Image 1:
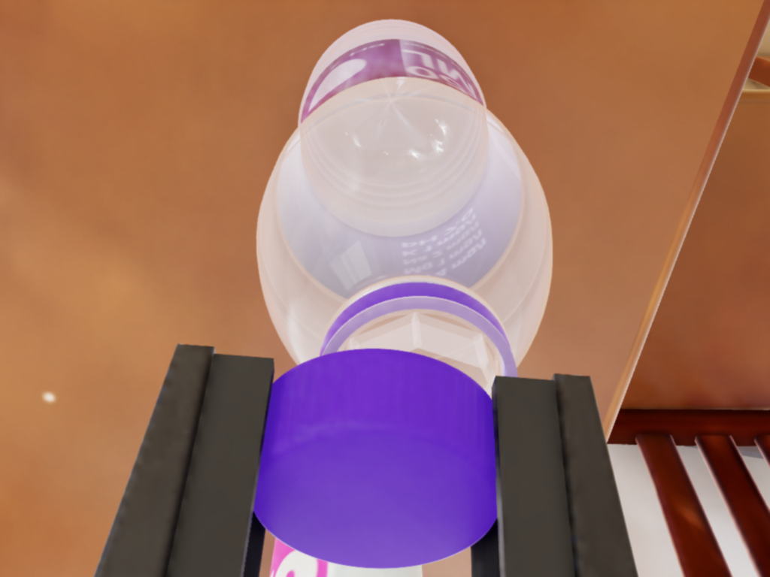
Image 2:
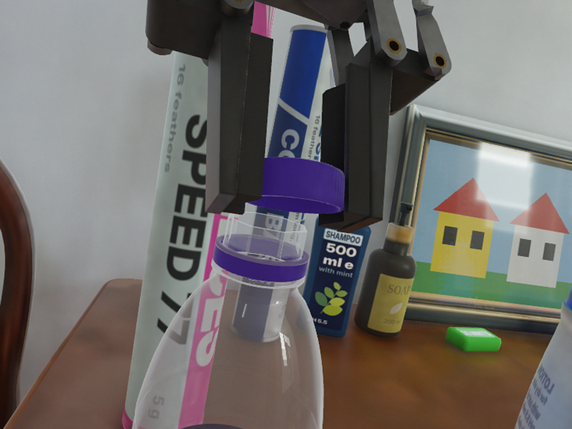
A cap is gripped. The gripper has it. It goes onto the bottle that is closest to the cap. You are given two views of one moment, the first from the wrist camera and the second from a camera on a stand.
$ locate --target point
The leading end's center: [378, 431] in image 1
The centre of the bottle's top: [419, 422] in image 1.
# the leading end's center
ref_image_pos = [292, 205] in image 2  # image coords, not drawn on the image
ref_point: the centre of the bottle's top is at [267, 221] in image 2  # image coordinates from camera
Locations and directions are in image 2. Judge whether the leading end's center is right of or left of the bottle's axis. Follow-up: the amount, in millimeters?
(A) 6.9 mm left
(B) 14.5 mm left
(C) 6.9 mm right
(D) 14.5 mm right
C
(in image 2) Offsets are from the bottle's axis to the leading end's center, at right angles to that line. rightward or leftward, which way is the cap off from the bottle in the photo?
rightward
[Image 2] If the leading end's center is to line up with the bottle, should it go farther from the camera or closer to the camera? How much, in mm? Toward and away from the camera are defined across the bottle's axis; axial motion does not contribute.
farther, 0.6 mm
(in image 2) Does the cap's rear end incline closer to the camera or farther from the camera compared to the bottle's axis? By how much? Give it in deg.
farther, 17 degrees
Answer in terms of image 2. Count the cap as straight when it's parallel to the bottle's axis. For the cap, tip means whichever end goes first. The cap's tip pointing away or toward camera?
toward
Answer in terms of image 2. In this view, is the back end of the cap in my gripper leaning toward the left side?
Yes
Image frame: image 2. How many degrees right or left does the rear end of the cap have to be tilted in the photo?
5° right.
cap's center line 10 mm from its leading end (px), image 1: [375, 495]
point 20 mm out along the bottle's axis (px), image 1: [428, 516]
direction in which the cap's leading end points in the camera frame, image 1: [0.03, -0.67, 0.74]
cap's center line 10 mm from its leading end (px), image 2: [295, 175]
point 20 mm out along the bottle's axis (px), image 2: [279, 161]
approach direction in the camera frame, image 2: [-0.19, 0.97, 0.17]
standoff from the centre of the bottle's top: 6.9 mm
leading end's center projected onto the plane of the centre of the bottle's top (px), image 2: [288, 225]
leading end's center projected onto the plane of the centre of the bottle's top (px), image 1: [377, 403]
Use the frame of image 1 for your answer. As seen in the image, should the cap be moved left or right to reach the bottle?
Right
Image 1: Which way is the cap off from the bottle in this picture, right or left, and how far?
Left, 5.9 mm
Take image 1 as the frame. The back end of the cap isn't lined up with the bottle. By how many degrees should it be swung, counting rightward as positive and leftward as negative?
+3°
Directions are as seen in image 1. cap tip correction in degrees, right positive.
-3
